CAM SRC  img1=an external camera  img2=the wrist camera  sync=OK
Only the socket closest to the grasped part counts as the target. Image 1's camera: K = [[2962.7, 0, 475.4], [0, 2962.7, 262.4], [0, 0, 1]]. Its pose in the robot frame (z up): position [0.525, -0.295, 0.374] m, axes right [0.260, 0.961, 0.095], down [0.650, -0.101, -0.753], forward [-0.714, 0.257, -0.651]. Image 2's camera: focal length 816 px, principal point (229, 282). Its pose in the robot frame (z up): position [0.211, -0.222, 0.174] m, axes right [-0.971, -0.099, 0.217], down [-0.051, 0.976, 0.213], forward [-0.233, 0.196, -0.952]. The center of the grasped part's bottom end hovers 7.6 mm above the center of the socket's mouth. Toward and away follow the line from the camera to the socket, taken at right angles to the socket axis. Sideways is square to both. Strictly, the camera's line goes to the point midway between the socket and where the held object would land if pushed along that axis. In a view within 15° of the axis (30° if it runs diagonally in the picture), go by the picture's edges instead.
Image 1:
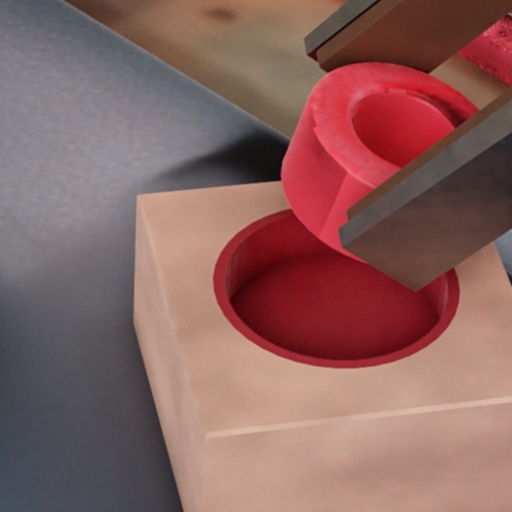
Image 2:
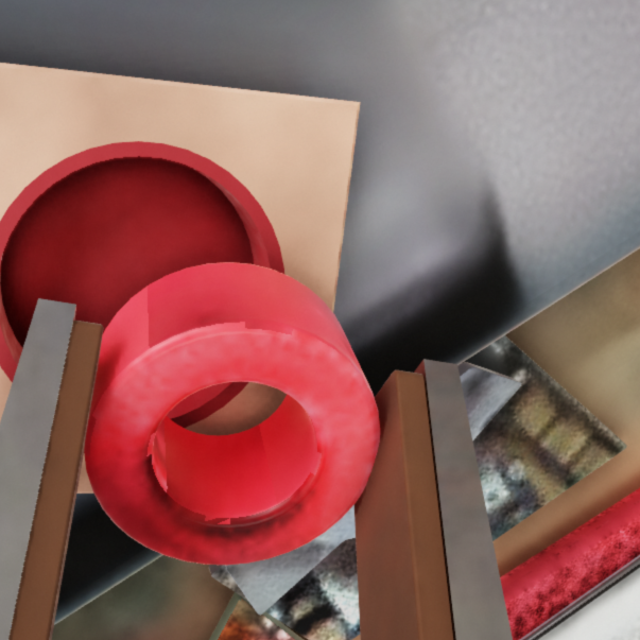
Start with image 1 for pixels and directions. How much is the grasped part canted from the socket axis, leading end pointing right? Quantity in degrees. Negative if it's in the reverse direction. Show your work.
Leading end at (375, 200)
10 mm back along its center line: (395, 154)
If it were straight, that would be at (380, 150)
The difference has a component of 16.1 px right
At about 6.58 px/mm, that's 16.1 / 6.58 = 2.4 mm
Its back end leans asin(2.4 / 10) = 14° that way, so its leading end points left
Answer: -14
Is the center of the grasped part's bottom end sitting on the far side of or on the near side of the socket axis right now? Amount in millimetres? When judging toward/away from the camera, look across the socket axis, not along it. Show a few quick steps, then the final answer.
Image 1: leading end at (375, 200), socket at (336, 284)
Image 2: leading end at (221, 377), socket at (139, 295)
Let g be the gap along the axis, d the offset away from image 1's camera, and s the offset to the right in image 1
s ≈ 4.7 mm
In image 1 it looks 13.3 mm out along the axis: 0.75 g + 0.66 d = 13.3
In image 2 it looks 4.6 mm across the axis (right is positive): 0.69 d - 0.72 s = 4.6
Solving: g = 7.6 mm, d = 11.6 mm
Answer: far side, 11.6 mm
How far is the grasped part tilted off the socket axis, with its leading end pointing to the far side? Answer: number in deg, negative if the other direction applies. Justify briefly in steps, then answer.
Leading end at (375, 200)
10 mm back along its center line: (395, 154)
If it were straight, that would be at (380, 150)
The difference has a component of 0.9 px to the near side
At about 4.11 px/mm, that's 0.9 / 4.11 = 0.2 mm
Its back end leans asin(0.2 / 10) = 1° that way, so its leading end points to the far side
Answer: 1
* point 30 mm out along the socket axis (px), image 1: (350, 130)
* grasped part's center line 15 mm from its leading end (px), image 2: (235, 453)
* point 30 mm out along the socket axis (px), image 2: (176, 372)
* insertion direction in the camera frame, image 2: [-0.22, -0.21, 0.95]
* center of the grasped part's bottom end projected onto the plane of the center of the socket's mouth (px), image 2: (209, 358)
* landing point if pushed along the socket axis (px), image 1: (371, 238)
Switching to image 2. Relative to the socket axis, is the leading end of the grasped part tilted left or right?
right
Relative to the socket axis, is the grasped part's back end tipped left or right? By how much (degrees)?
left, 12°
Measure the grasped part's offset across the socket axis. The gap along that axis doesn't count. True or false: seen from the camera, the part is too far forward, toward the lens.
False
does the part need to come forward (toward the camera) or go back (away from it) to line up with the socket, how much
forward, 11.9 mm
